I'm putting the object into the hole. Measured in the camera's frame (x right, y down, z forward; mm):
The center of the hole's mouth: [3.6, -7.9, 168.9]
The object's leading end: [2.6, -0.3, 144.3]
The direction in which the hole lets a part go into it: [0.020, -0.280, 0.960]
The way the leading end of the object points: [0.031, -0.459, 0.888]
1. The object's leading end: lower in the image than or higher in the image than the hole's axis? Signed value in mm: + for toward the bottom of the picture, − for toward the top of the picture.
0
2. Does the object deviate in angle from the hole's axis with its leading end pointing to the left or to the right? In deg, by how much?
1 degree right
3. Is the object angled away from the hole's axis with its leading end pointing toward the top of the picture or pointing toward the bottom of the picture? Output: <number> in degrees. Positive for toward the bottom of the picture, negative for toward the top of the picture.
-11
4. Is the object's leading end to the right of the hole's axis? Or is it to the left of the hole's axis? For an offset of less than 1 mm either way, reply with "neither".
neither
